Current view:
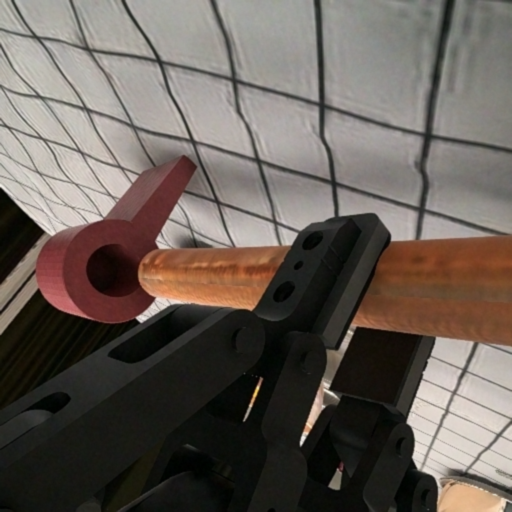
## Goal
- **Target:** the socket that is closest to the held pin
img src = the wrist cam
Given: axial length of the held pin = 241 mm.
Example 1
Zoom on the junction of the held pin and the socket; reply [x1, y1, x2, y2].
[30, 130, 300, 400]
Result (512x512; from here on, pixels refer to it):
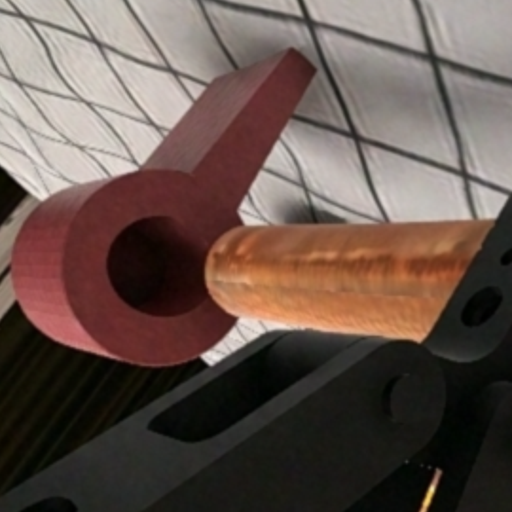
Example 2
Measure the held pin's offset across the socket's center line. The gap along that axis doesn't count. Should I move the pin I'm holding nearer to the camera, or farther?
I should move it nearer.
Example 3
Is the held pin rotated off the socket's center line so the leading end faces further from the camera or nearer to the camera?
Nearer
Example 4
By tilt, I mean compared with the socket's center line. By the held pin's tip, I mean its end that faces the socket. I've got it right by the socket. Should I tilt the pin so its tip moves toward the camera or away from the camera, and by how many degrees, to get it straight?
Tip away from the camera, 3°
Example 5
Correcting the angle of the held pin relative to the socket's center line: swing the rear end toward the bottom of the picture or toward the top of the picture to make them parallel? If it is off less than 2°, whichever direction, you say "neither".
neither
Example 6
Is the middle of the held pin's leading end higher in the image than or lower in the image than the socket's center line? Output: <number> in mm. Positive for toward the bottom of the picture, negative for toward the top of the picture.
0.7
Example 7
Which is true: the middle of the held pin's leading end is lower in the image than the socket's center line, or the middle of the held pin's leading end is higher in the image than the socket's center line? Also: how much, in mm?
0.7 mm lower
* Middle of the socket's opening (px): (163, 267)
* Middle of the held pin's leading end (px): (249, 271)
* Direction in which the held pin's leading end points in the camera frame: [-0.62, 0.00, 0.79]
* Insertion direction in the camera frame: [-0.58, 0.02, 0.82]
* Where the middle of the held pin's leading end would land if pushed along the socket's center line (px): (235, 271)
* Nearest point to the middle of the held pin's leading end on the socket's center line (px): (175, 267)
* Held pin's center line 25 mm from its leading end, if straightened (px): (294, 272)
